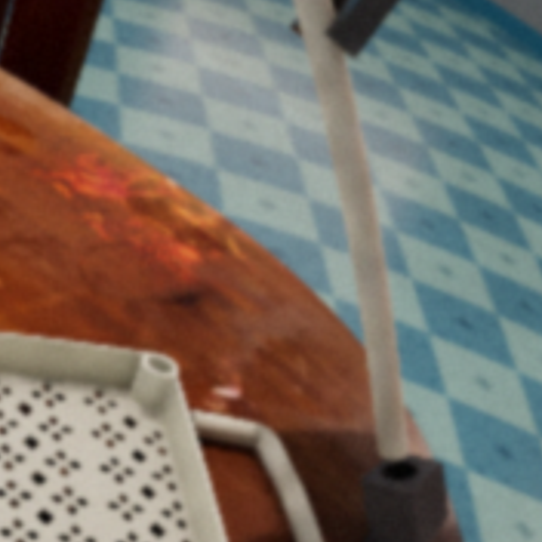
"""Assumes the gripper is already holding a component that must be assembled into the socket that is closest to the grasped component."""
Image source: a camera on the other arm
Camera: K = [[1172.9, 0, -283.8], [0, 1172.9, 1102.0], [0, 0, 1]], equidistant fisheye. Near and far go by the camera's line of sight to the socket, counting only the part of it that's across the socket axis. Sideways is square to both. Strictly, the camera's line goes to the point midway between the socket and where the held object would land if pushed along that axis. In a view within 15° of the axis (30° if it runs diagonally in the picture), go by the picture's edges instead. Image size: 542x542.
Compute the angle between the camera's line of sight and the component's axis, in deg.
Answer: 58
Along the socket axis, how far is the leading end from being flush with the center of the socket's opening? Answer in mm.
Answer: 9.9 mm
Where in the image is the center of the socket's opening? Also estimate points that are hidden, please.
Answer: [400, 471]
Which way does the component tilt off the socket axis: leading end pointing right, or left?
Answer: Left
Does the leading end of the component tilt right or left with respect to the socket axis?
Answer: Left
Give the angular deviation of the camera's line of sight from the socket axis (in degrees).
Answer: 61
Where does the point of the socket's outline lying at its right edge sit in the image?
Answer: [418, 470]
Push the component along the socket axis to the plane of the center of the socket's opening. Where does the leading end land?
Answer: [396, 468]
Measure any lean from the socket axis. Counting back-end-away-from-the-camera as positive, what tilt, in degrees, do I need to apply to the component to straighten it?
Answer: 4 degrees
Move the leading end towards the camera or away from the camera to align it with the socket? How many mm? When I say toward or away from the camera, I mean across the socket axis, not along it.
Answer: Unclear from this view: probably between 14.0 mm towards and 0.0 mm. A closer look or another angle would help.
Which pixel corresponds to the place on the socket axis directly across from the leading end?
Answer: [397, 454]
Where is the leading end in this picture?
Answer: [393, 452]
